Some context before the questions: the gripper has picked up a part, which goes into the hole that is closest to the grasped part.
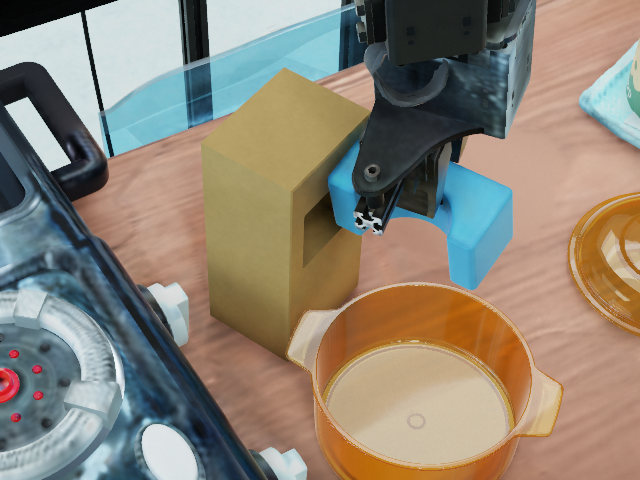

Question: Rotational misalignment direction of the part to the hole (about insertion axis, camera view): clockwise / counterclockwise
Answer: counterclockwise
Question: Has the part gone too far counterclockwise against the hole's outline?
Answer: Yes
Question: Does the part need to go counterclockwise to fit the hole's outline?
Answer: No
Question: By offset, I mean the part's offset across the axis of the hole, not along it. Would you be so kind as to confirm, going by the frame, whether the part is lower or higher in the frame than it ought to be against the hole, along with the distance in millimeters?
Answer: Higher, 19.5 mm
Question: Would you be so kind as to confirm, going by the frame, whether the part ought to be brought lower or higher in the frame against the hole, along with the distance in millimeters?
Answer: Lower, 19.5 mm
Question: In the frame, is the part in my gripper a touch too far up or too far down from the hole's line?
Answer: up
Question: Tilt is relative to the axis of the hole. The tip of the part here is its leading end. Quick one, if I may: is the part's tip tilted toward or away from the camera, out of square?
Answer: Away
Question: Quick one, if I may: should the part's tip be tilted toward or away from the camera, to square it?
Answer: Toward
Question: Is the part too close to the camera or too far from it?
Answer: Too close
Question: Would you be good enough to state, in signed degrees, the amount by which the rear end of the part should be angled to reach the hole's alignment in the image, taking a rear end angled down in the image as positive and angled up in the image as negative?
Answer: +2°
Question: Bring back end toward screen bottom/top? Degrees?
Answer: Toward screen bottom, 2°
